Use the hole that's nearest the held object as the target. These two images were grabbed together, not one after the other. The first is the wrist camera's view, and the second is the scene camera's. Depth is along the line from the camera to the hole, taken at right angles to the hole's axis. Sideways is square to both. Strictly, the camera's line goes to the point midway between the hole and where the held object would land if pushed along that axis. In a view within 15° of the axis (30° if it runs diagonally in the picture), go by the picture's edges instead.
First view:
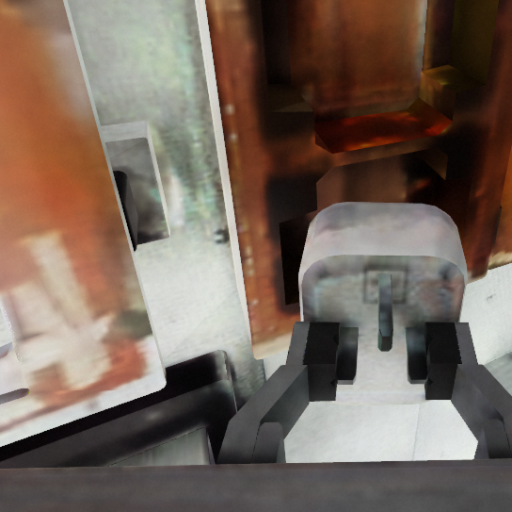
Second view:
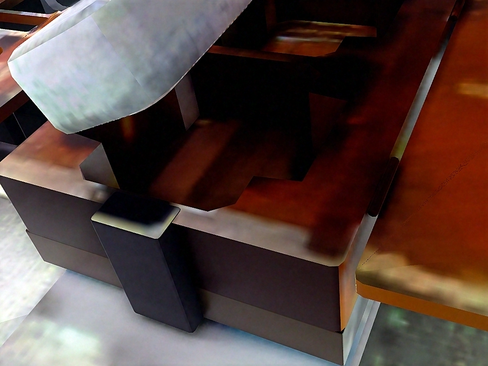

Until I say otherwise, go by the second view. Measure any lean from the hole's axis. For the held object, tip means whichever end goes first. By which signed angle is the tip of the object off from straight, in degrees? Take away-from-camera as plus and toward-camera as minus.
-14.7°
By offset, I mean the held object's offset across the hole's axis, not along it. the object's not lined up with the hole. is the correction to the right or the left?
to the right
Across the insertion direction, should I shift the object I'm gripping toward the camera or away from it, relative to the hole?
I should shift it toward the camera.
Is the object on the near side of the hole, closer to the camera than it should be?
No
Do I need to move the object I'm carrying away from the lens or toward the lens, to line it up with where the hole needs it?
I need to move it toward the lens.
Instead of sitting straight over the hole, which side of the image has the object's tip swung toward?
Right
